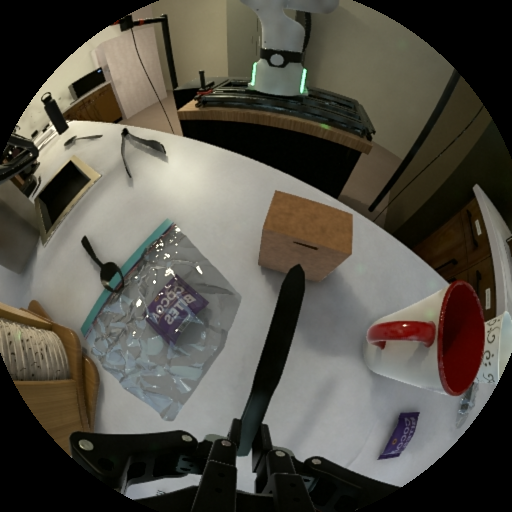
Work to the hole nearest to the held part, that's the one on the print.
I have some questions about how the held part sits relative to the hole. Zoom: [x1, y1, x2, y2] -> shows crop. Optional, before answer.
[240, 220, 380, 360]
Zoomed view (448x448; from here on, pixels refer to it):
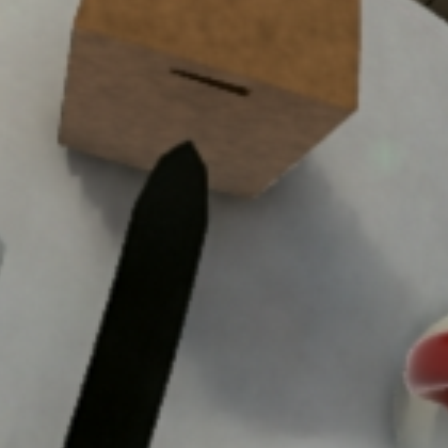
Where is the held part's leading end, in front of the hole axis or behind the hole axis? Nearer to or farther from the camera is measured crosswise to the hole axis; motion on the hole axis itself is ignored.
In front
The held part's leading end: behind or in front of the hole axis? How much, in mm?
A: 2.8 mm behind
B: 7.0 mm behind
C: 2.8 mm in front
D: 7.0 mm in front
D
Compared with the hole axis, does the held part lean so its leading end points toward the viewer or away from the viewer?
Toward
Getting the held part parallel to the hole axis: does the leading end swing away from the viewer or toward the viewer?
Away
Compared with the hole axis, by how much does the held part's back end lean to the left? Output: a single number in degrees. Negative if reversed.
1
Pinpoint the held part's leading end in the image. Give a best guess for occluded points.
(189, 139)
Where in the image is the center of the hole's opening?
(210, 83)
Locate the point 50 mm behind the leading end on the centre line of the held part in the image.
(125, 378)
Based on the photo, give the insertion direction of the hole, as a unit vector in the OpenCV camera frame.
[0.29, -0.87, 0.40]
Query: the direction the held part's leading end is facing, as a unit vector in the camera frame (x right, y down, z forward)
[0.28, -0.93, 0.24]
